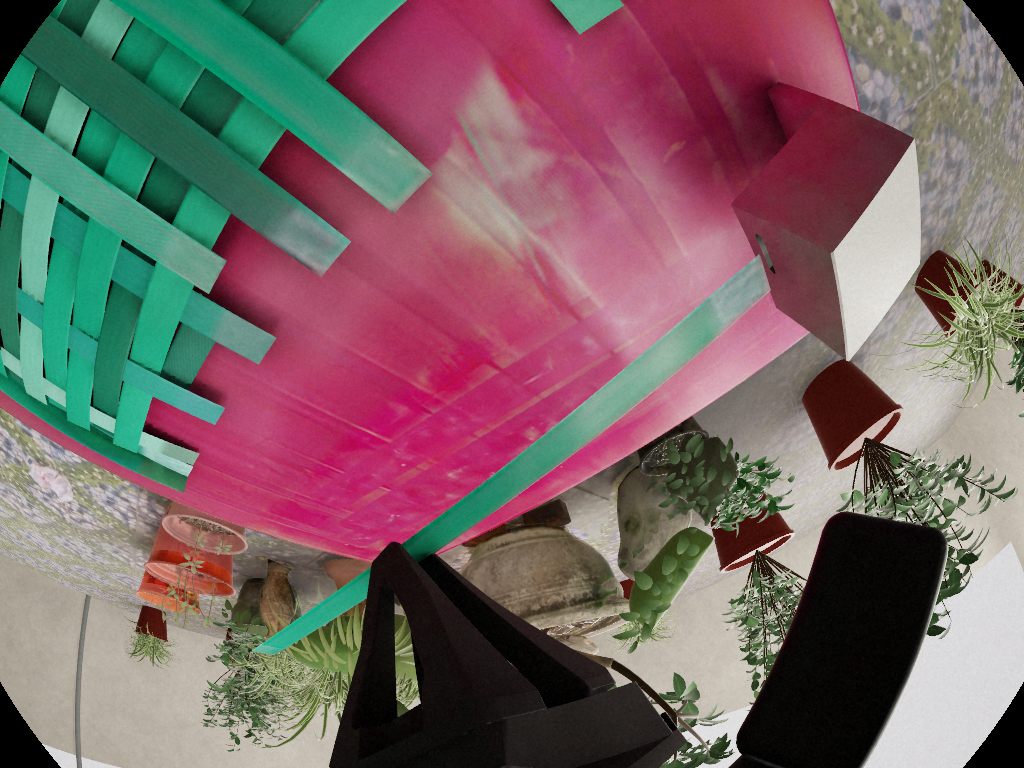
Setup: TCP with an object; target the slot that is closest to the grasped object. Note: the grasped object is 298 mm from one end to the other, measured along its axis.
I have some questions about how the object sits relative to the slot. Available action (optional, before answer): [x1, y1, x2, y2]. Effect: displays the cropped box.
[640, 230, 850, 440]
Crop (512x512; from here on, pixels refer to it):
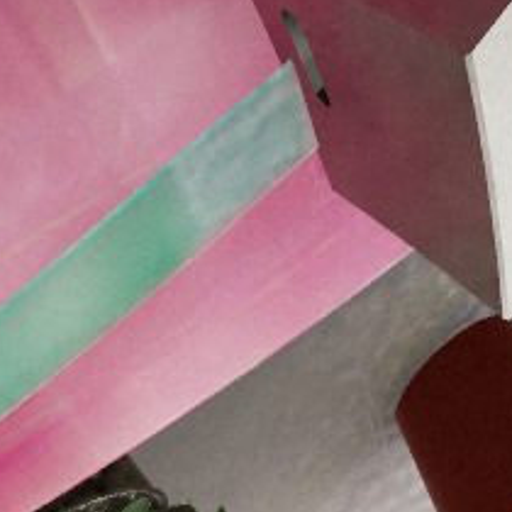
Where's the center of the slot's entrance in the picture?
(309, 61)
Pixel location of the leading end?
(305, 105)
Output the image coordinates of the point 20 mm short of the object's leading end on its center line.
(185, 216)
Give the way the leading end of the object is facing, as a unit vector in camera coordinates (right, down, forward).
[0.72, -0.64, -0.26]
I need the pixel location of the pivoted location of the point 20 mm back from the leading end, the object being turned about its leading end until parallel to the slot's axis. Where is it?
(193, 227)
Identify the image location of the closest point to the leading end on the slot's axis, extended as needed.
(278, 95)
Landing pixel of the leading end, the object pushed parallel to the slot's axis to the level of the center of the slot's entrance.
(337, 69)
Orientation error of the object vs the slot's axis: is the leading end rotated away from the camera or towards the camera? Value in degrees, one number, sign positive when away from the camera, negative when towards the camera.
2
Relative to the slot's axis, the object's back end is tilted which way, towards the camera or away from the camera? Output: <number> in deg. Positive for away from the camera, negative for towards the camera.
-2
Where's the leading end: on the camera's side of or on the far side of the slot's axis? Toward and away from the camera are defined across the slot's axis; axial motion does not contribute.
camera's side
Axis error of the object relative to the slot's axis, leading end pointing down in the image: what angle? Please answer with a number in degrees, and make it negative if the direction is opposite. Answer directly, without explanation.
4
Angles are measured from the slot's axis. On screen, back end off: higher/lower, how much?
Higher, 4°
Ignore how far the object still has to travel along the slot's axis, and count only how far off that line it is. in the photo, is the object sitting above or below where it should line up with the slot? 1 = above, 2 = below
2
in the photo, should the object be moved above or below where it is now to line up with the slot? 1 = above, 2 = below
1
